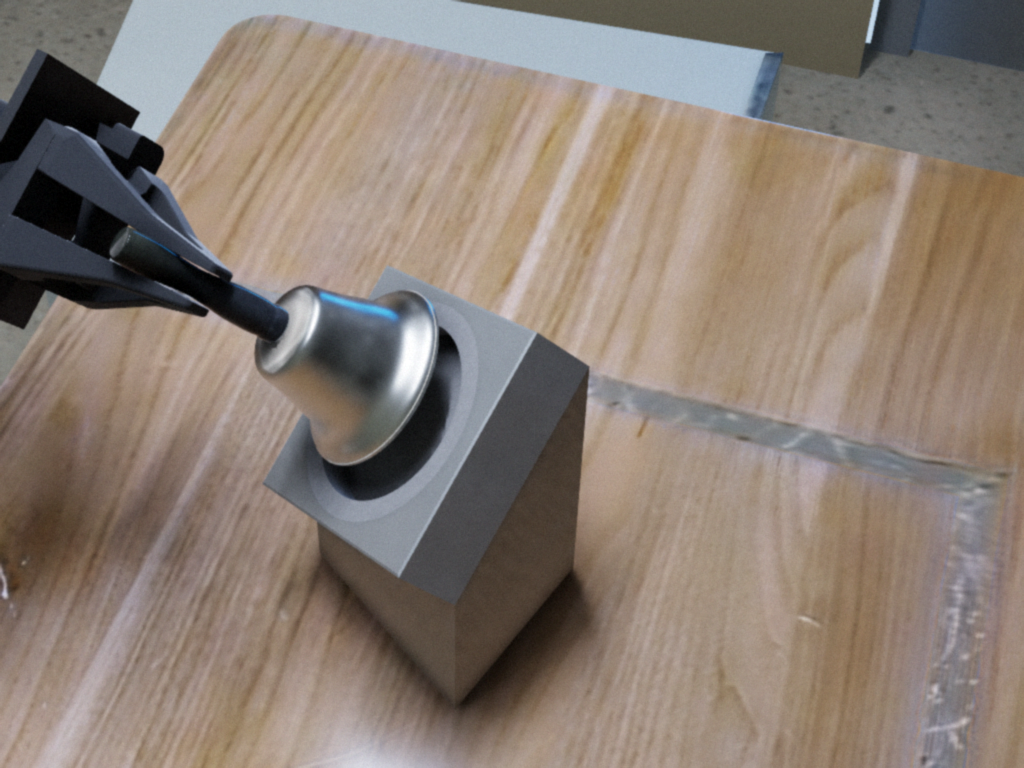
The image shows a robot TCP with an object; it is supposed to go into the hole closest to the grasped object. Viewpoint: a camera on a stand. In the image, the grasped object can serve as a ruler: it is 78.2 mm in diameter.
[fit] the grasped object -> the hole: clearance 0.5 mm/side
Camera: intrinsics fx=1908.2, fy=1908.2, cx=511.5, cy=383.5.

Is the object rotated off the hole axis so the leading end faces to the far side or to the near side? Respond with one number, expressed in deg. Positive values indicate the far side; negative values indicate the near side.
-4
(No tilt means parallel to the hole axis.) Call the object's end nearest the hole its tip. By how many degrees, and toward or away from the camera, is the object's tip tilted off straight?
4 degrees, toward the camera.
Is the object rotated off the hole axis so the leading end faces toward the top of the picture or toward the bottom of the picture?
Up
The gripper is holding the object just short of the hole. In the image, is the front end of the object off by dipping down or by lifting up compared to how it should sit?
up
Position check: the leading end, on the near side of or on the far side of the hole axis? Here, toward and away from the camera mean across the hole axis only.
Far side
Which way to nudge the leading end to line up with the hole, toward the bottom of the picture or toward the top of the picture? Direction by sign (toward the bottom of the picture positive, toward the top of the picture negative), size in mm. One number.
8.4
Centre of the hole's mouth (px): (389, 409)
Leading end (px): (376, 378)
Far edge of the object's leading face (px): (334, 354)
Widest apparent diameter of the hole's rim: 195 px
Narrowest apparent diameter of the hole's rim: 115 px
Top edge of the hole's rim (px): (438, 325)
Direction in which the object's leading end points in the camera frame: [0.72, 0.40, 0.57]
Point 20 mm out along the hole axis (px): (354, 390)
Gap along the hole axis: 6.7 mm
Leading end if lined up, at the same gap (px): (378, 403)
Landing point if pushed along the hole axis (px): (387, 384)
